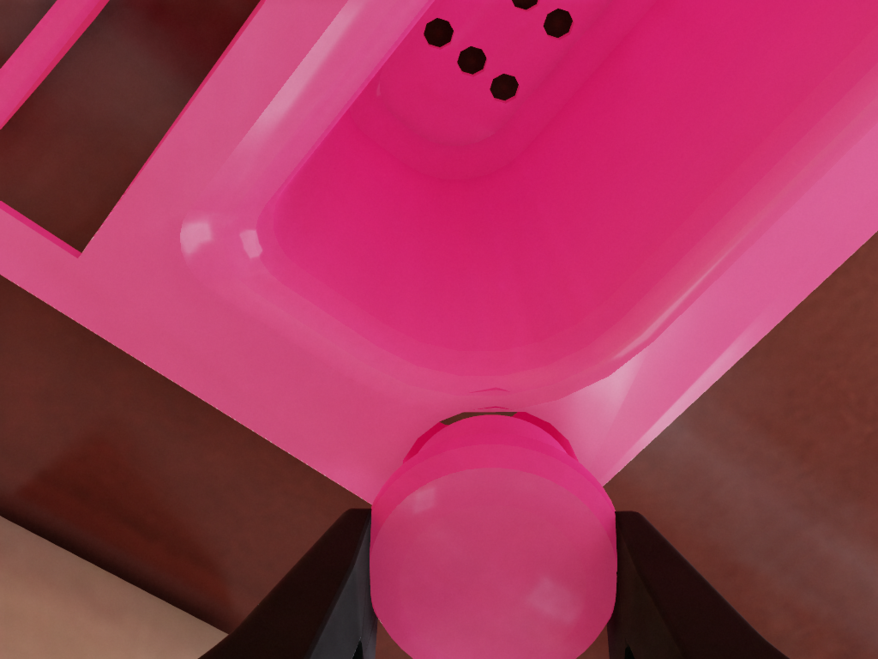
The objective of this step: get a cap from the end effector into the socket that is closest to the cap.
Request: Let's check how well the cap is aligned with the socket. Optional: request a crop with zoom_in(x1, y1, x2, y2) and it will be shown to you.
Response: zoom_in(360, 209, 810, 659)
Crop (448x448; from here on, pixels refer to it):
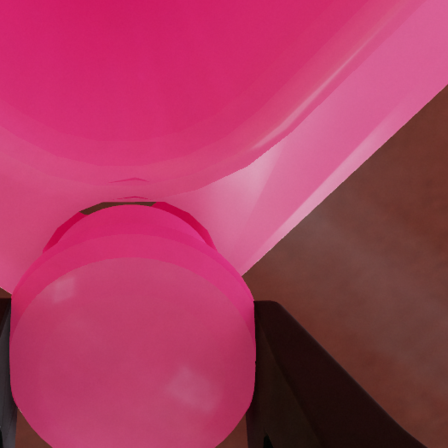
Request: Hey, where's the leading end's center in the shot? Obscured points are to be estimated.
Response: [131, 284]
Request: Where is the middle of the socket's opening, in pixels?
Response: [128, 271]
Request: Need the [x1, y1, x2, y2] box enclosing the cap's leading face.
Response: [46, 204, 218, 359]
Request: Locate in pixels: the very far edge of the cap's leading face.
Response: [142, 359]
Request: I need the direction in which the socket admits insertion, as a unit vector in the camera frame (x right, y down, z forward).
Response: [-0.05, -0.46, 0.88]
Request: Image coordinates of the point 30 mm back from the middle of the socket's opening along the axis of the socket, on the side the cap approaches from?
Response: [155, 440]
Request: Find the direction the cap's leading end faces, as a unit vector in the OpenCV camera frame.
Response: [0.05, -0.31, 0.95]
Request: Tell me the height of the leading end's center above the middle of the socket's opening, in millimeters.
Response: 5.0 mm
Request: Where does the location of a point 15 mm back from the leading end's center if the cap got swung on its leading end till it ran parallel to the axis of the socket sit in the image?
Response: [144, 363]
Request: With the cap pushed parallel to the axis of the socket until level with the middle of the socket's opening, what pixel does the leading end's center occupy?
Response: [127, 261]
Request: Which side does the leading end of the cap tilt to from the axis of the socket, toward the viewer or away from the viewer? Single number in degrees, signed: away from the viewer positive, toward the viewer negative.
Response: 10.3
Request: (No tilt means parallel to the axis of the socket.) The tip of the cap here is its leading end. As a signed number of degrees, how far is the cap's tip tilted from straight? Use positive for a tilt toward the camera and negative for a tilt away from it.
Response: -10.3°
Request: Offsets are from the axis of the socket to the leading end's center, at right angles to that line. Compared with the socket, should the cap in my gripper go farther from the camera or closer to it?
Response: It should go farther from the camera.
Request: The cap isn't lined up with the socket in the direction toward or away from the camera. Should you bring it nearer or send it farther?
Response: Farther
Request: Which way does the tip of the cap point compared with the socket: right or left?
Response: Right
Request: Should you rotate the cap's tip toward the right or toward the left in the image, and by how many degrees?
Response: Toward the left, 4.2°
